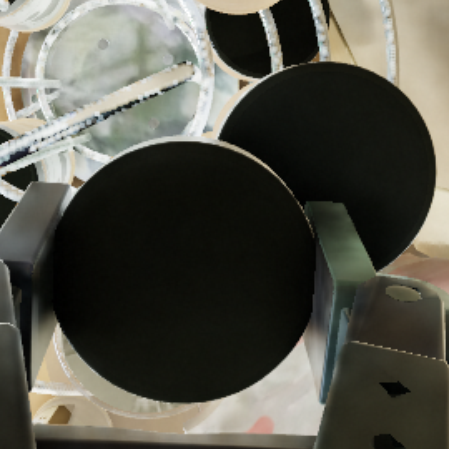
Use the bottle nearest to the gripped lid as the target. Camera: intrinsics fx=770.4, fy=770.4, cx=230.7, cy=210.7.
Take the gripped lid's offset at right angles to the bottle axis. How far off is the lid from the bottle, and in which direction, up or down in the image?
22.2 mm up
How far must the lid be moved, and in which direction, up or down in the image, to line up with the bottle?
22.2 mm down
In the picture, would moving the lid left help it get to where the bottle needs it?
Yes
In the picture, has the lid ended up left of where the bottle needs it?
No
